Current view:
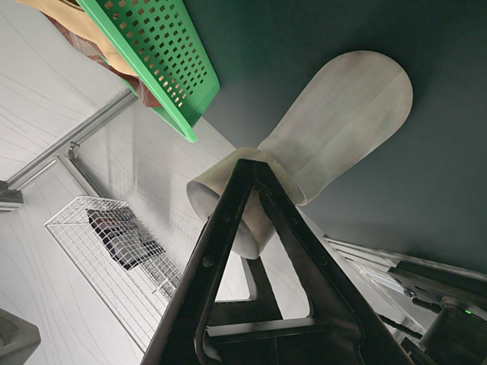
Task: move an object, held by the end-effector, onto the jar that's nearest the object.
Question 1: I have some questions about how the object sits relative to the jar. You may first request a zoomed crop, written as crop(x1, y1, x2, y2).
crop(170, 70, 340, 240)
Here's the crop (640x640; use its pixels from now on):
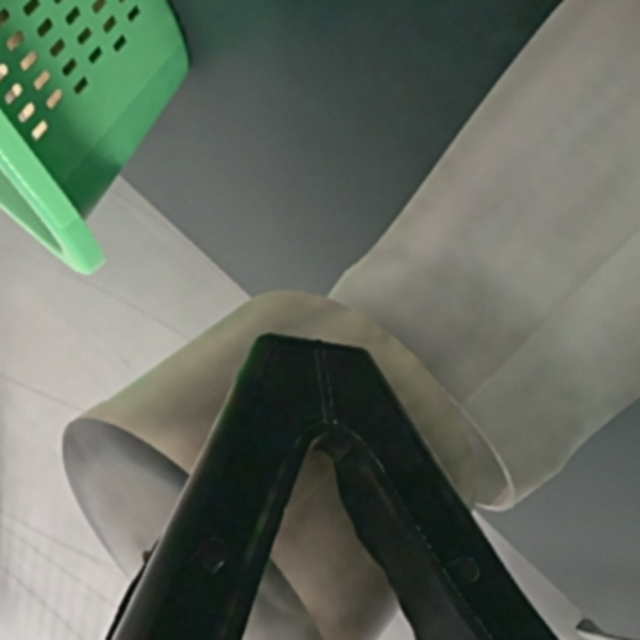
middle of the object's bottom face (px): (335, 430)
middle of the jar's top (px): (403, 415)
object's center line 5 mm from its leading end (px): (316, 448)
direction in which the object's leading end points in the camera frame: [0.64, -0.57, 0.51]
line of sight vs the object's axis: 56 degrees
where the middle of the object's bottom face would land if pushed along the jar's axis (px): (383, 382)
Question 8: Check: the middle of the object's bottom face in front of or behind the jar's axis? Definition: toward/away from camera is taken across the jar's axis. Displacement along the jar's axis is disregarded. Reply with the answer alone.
in front
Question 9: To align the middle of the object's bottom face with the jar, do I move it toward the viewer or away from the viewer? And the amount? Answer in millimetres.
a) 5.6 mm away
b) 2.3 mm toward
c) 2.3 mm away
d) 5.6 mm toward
a
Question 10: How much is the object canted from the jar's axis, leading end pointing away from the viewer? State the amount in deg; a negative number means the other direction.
23
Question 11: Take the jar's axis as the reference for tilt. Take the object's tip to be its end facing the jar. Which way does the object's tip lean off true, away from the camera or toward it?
Away
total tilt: 23 degrees
